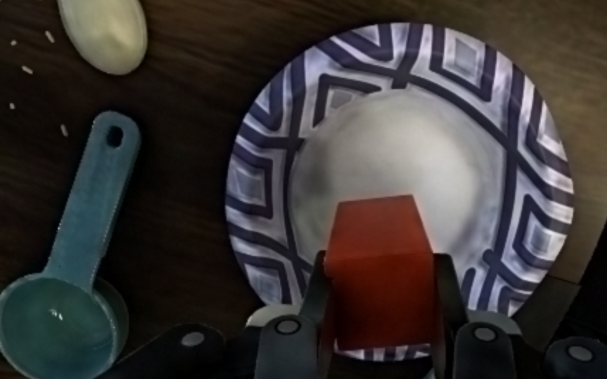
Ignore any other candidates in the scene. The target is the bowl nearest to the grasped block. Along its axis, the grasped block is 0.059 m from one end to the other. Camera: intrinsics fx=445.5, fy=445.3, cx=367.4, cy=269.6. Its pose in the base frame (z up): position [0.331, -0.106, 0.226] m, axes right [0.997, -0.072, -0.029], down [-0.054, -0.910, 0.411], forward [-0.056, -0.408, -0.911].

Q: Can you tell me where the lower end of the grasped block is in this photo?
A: (379, 233)

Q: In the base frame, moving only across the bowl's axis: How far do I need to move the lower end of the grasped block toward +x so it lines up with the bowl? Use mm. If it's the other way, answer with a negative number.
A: 7.1

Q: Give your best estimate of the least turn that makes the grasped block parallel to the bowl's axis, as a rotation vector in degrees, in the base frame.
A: [0, -1, 0]

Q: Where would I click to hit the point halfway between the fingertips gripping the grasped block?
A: (383, 278)

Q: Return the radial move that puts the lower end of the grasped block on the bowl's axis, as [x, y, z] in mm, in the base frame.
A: [7.1, -0.5, 0.0]

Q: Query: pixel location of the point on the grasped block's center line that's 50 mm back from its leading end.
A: (382, 289)

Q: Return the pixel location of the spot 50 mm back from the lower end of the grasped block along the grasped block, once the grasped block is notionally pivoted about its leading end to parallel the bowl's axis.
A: (377, 289)

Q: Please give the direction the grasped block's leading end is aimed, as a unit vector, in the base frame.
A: [-0.03, 0.00, -1.00]

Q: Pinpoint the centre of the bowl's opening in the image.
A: (395, 218)

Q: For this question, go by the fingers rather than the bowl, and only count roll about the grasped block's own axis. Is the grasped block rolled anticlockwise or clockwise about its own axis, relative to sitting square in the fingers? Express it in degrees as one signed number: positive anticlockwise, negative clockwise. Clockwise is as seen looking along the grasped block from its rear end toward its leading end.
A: 8

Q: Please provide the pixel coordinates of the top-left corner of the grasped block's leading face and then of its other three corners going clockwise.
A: (337, 201), (413, 193), (418, 263), (347, 270)

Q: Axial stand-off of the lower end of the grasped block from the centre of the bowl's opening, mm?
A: 19.9 mm

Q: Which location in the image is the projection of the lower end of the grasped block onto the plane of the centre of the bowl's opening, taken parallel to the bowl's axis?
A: (379, 218)
